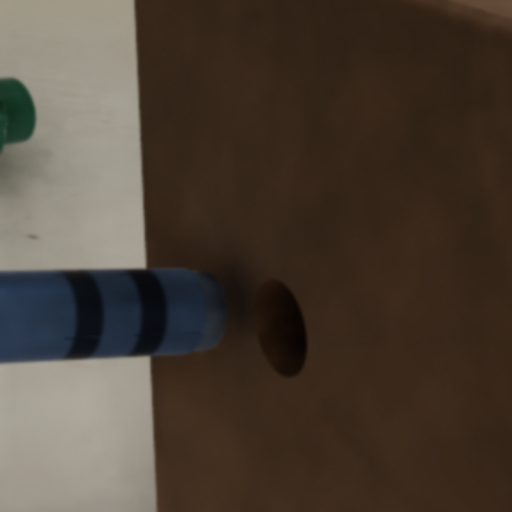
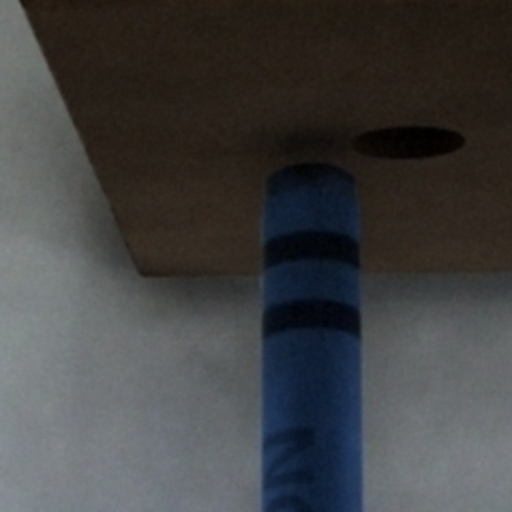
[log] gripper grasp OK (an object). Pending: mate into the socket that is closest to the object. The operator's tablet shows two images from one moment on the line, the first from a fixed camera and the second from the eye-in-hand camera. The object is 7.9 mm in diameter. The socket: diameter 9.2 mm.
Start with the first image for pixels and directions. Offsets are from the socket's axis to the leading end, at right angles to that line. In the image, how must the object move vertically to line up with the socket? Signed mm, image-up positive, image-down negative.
-3 mm
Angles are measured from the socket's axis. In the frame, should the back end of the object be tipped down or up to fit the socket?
down
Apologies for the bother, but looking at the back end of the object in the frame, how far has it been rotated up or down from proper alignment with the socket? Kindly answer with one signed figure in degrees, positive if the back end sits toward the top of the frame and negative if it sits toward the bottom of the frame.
+9°
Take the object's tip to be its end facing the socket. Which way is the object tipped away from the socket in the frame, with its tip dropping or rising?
dropping
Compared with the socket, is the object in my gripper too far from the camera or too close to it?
It's too far from the camera.
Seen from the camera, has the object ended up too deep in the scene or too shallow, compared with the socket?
Too deep
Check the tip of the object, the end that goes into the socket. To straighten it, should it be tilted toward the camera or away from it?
Toward the camera
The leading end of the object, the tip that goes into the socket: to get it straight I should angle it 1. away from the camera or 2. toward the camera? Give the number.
2
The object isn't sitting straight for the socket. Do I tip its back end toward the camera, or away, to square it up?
Away
